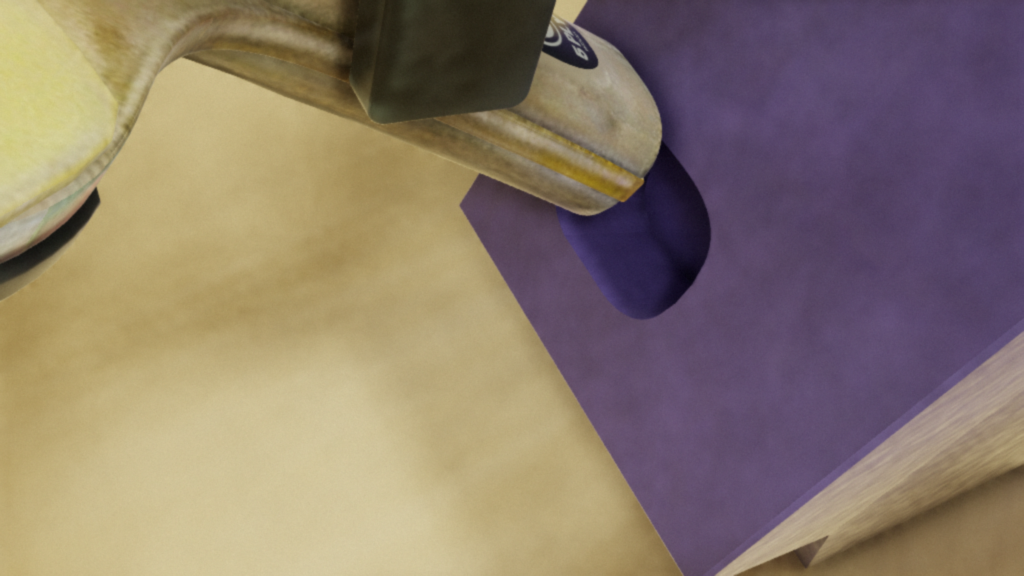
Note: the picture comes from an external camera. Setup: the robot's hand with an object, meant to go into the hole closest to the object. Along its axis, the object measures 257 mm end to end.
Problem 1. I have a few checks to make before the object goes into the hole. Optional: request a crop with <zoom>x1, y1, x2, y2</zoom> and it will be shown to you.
<zoom>340, 0, 810, 470</zoom>
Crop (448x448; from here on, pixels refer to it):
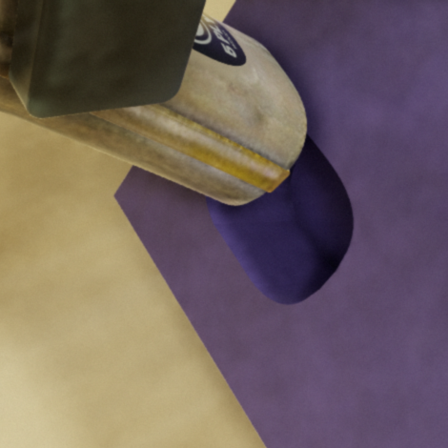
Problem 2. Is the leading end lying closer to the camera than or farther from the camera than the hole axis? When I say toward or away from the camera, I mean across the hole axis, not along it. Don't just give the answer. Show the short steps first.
Leading end at (240, 120), hole at (273, 204)
Gap along the axis ≈ 2.8 mm
Pushed straight in, it lands at (250, 121)
Its miss has a component of 25.4 px farther from the camera
Scale that way ≈ 3.92 px/mm
Offset = 25.4 / 3.92 = 6.5 mm
=> farther
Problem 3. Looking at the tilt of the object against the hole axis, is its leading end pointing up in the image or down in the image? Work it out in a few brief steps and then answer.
Leading end at (240, 120)
10 mm back along its center line: (207, 104)
If it were straight, that would be at (201, 118)
The difference has a component of 13.8 px up in the image
At about 5.62 px/mm, that's 13.8 / 5.62 = 2.5 mm
Its back end leans asin(2.5 / 10) = 14° that way, so its leading end points down in the image
=> down
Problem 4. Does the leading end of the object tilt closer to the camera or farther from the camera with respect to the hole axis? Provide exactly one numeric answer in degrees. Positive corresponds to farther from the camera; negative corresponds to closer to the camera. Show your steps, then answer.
Leading end at (240, 120)
10 mm back along its center line: (207, 104)
If it were straight, that would be at (201, 118)
The difference has a component of 4.0 px closer to the camera
At about 3.84 px/mm, that's 4.0 / 3.84 = 1.0 mm
Its back end leans asin(1.0 / 10) = 6° that way, so its leading end points farther from the camera
=> 6
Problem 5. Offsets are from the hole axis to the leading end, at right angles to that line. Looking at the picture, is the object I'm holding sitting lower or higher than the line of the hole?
higher
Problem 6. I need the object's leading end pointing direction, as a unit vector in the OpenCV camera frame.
[0.65, 0.17, 0.74]
